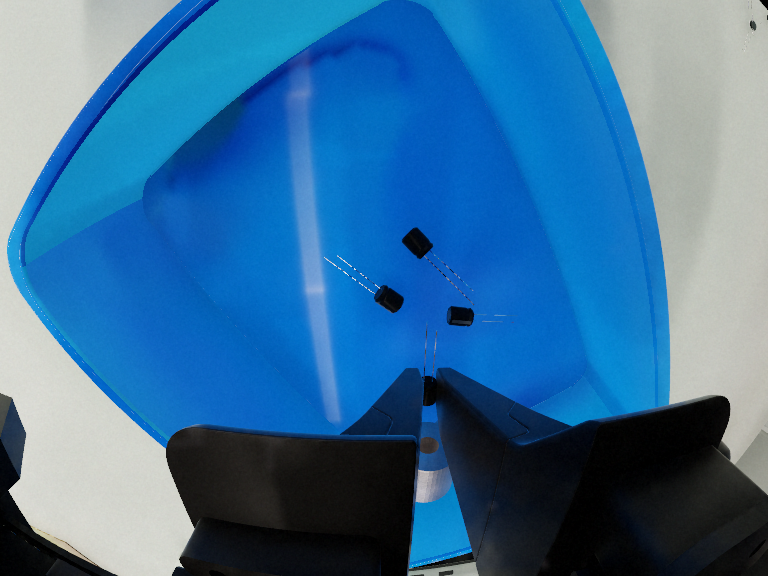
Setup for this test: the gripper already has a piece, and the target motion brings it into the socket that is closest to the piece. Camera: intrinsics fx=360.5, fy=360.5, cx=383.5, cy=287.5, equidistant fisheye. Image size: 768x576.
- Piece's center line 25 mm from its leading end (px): (432, 334)
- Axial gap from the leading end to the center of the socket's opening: 16.0 mm
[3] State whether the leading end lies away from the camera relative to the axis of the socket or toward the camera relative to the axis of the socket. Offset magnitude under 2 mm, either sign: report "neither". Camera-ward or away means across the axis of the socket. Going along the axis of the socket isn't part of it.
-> Away
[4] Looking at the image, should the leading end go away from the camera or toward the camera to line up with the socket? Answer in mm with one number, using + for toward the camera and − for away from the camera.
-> 5.2
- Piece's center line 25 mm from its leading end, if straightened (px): (432, 334)
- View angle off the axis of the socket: 38°
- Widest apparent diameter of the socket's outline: 22 px
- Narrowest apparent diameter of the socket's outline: 17 px
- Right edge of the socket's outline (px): (439, 446)
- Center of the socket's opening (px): (427, 445)
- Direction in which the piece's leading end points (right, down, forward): [0.00, 0.89, 0.46]
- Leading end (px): (426, 400)
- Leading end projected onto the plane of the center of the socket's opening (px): (422, 432)
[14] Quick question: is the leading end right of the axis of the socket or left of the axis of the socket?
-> Left
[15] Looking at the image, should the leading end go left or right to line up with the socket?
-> Right
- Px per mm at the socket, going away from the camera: 2.3
